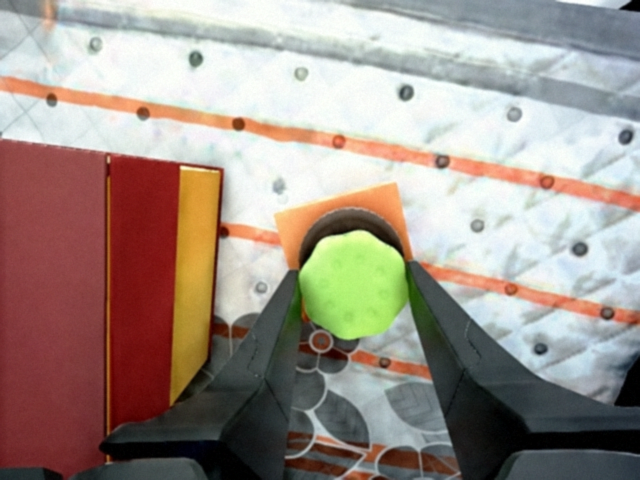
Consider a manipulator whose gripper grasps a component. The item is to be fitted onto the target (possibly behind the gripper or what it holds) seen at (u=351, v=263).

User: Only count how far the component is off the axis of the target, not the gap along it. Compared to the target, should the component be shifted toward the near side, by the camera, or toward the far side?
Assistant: Toward the near side, 8.1 mm.
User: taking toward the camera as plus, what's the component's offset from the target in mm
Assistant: -8.1 mm
